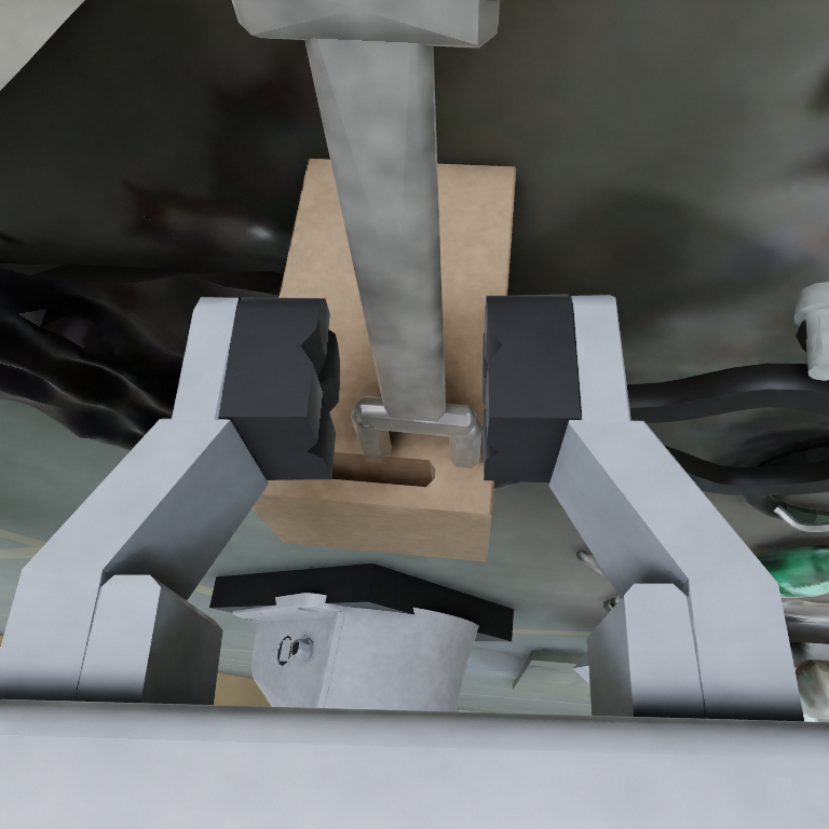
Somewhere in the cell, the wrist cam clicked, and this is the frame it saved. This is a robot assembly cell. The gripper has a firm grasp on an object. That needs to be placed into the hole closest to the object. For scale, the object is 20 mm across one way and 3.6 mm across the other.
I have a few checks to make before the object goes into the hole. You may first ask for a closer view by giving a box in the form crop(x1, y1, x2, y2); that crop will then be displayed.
crop(220, 200, 630, 610)
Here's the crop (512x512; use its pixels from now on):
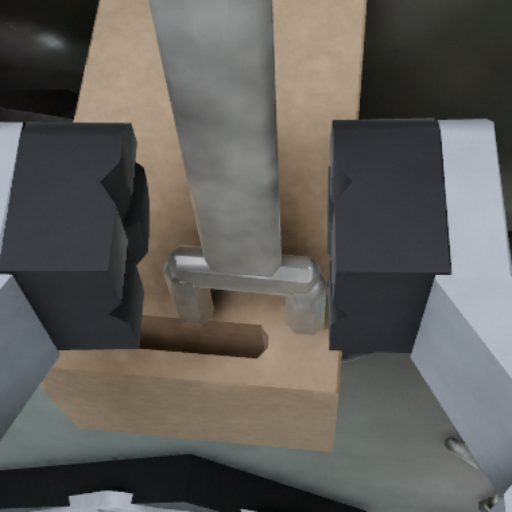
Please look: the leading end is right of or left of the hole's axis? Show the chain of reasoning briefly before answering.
Leading end at (250, 319), hole at (192, 336)
Gap along the axis ≈ 3.0 mm
Pushed straight in, it lands at (251, 326)
Its miss has a component of 59.9 px right
Scale that way ≈ 7.19 px/mm
Offset = 59.9 / 7.19 = 8.3 mm
Final answer: Right
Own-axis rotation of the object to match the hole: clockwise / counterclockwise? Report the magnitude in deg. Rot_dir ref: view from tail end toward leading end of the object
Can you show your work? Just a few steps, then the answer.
Across its leading end, its midline runs from (178, 311) to (323, 326)
Matched to the hole, that would run from (177, 313) to (323, 325)
So it's rolled about 1° clockwise
Final answer: 1° counterclockwise
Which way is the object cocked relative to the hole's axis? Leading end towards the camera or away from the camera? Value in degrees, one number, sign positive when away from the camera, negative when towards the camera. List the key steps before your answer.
Leading end at (250, 319)
50 mm back along its center line: (224, 112)
If it were straight, that would be at (217, 118)
The difference has a component of 3.4 px away from the camera
At about 9.75 px/mm, that's 3.4 / 9.75 = 0.3 mm
Its tail end leans asin(0.3 / 50) = 0° that way
Final answer: 0
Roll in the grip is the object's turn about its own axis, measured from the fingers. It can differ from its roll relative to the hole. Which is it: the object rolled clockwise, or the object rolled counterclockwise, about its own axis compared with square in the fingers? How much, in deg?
6° clockwise
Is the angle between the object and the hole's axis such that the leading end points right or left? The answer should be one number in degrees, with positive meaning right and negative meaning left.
-1
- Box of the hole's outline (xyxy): [114, 313, 270, 359]
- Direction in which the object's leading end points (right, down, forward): [0.05, 0.41, 0.91]
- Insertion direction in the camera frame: [0.06, 0.40, 0.91]
